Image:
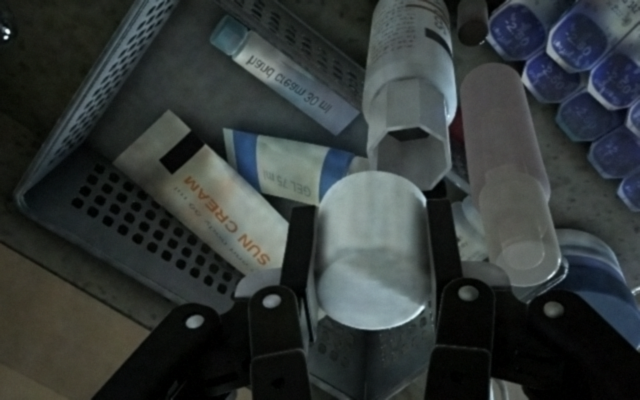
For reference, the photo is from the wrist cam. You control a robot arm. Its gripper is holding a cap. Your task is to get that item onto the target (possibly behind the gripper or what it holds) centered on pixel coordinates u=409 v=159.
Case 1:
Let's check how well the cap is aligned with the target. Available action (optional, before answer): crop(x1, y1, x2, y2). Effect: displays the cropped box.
crop(260, 70, 510, 320)
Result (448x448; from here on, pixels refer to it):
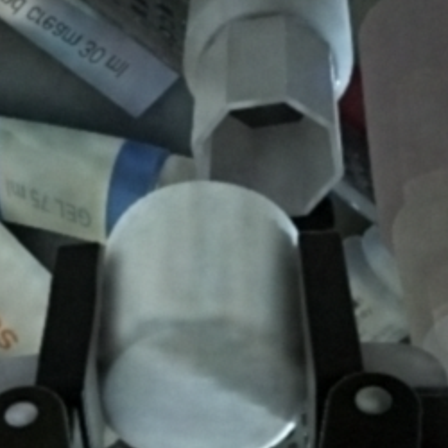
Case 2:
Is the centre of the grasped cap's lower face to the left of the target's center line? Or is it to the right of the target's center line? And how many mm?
10.8 mm left
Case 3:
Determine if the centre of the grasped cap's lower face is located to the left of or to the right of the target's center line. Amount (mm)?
10.8 mm left
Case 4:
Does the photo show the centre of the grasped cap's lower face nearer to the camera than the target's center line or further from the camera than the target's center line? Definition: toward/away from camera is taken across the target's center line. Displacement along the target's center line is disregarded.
further
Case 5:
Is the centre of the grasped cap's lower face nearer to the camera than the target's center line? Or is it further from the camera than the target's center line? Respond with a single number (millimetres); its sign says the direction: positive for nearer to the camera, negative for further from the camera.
-3.1
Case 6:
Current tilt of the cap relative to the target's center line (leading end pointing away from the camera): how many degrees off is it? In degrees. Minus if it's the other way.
-1
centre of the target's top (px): (267, 160)
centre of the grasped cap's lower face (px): (204, 256)
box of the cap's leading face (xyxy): [106, 176, 303, 329]
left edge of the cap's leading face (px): (106, 255)
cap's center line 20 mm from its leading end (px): (202, 333)
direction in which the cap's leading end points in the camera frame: [0.08, -0.60, 0.79]
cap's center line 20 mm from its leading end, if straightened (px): (199, 332)
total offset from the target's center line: 11.2 mm
